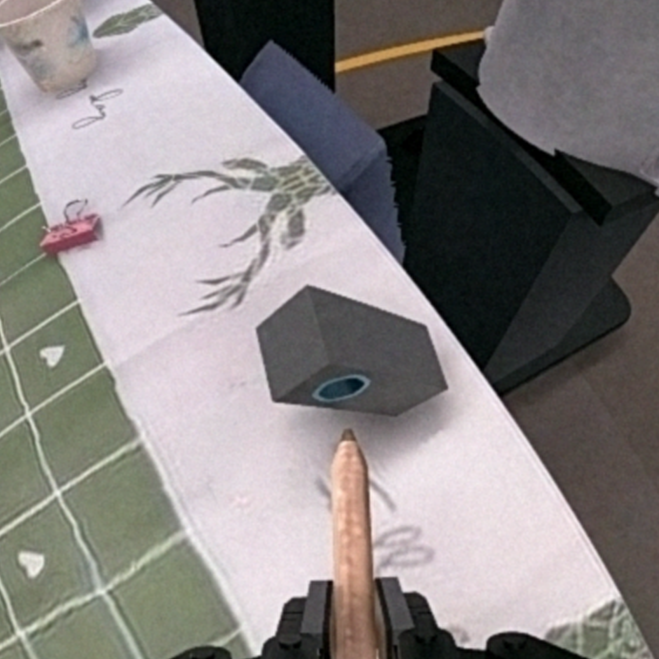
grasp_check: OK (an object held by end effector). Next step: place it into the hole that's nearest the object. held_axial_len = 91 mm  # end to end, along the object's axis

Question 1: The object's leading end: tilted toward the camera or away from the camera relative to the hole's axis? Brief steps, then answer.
If it were straight, the object would be seen about 73° from end-on
It's seen about 66° from end-on
Its rear end leans 73 - 66 = 7° toward the camera, so its leading end points away from the camera
Answer: Away
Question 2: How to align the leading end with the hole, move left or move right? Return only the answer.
Right
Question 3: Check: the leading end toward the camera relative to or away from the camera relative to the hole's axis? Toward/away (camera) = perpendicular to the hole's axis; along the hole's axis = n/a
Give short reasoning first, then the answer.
Leading end at [348, 430], hole at [341, 388]
Gap along the axis ≈ 19.4 mm
Pushed straight in, it lands at [333, 378]
Its miss has a component of 12.3 px toward the camera
Scale that way ≈ 1.08 px/mm
Offset = 12.3 / 1.08 = 11.4 mm
Answer: Toward
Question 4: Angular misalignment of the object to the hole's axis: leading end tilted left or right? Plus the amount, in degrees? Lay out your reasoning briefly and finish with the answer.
Leading end at [348, 430]
50 mm back along its center line: [353, 580]
If it were straight, that would be at [387, 577]
The difference has a component of 32.8 px left
At about 3.23 px/mm, that's 32.8 / 3.23 = 10.2 mm
Its rear end leans asin(10.2 / 50) = 12° that way, so its leading end points right
Answer: Right, 12 degrees
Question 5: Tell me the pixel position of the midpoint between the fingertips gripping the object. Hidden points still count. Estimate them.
[355, 619]
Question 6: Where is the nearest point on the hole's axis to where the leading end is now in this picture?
[355, 438]
